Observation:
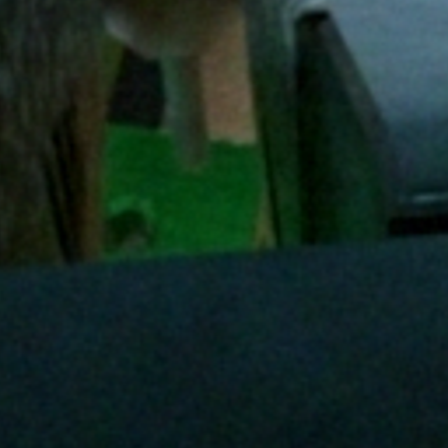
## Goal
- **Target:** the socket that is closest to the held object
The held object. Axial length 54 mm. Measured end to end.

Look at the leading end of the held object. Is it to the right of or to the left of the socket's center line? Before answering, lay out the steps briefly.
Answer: Leading end at [195, 168], socket at [126, 226]
Gap along the axis ≈ 4.5 mm
Pushed straight in, it lands at [198, 183]
Its miss has a component of 79.9 px to the right
Scale that way ≈ 7.93 px/mm
Offset = 79.9 / 7.93 = 10.1 mm
=> right

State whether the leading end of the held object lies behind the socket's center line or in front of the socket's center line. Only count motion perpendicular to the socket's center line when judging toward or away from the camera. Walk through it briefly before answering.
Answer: Leading end at [195, 168], socket at [126, 226]
Gap along the axis ≈ 4.5 mm
Pushed straight in, it lands at [198, 183]
Its miss has a component of 23.4 px away from the viewer
Scale that way ≈ 7.29 px/mm
Offset = 23.4 / 7.29 = 3.2 mm
=> behind

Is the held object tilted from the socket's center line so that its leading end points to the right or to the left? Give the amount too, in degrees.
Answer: left, 2 degrees

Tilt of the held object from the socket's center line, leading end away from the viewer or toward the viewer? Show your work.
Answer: If it were straight, the held object would be seen about 26° from end-on
It's seen about 32° from end-on
Its top leans 32 - 26 = 6° away from the viewer, so its leading end points toward the viewer
=> toward

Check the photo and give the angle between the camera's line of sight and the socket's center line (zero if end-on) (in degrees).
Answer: 24 degrees

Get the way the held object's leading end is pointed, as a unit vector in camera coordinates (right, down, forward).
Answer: [0.07, 0.63, 0.77]

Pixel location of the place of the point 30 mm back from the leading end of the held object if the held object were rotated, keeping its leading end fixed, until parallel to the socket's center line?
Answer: [171, 44]
